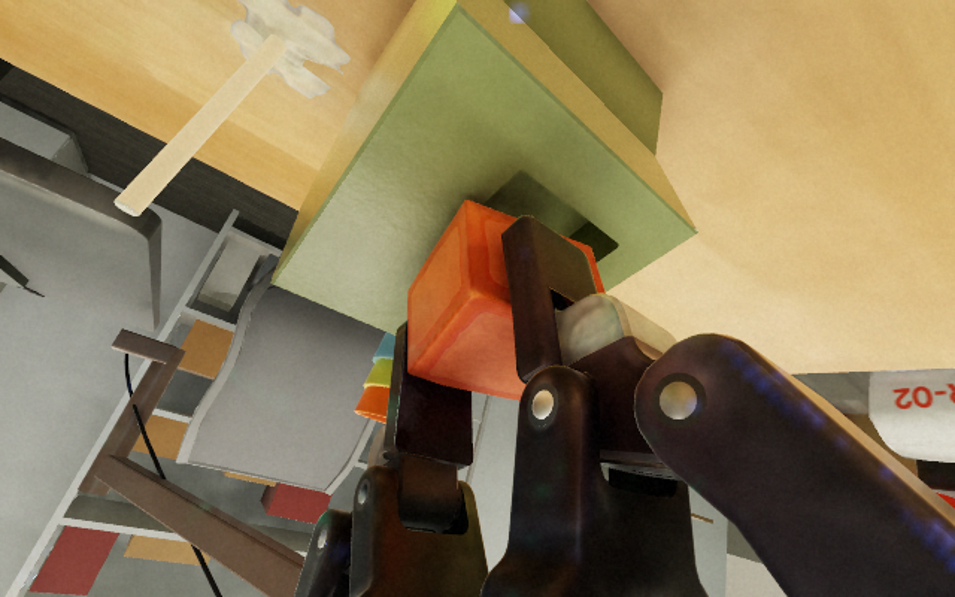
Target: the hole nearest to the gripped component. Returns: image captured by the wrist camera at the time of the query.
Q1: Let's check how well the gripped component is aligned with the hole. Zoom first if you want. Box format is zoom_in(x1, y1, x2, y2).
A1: zoom_in(260, 70, 650, 460)
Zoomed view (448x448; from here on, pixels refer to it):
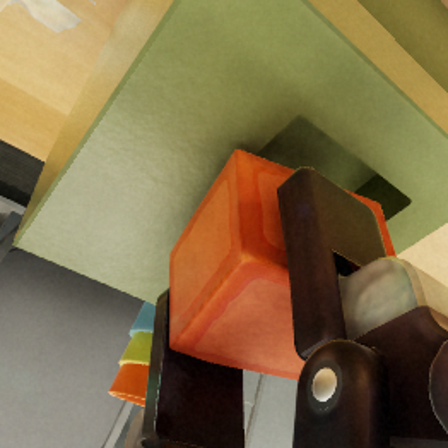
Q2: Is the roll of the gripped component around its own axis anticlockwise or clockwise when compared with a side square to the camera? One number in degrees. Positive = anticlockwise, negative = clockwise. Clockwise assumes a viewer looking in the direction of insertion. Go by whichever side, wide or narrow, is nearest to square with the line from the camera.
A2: -33
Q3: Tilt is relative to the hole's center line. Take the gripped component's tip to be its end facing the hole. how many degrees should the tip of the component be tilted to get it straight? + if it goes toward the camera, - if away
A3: -3°
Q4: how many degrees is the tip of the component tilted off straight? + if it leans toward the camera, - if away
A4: +3°
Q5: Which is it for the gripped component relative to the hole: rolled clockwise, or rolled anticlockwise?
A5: anticlockwise
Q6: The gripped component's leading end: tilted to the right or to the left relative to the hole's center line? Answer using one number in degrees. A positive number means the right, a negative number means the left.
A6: -1
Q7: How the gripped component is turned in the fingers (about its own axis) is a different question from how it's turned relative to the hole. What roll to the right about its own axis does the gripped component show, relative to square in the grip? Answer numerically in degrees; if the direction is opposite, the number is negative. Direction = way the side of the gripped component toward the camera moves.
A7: -12
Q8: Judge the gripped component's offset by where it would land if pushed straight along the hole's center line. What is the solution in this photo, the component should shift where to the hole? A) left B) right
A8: B
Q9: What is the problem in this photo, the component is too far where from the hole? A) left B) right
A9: A
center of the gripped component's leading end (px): (270, 228)
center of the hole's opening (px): (300, 210)
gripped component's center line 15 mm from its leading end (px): (275, 279)
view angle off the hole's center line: 43 degrees
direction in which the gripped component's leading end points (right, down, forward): [-0.05, -0.78, 0.62]
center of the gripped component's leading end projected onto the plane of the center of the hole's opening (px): (269, 213)
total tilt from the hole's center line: 3 degrees
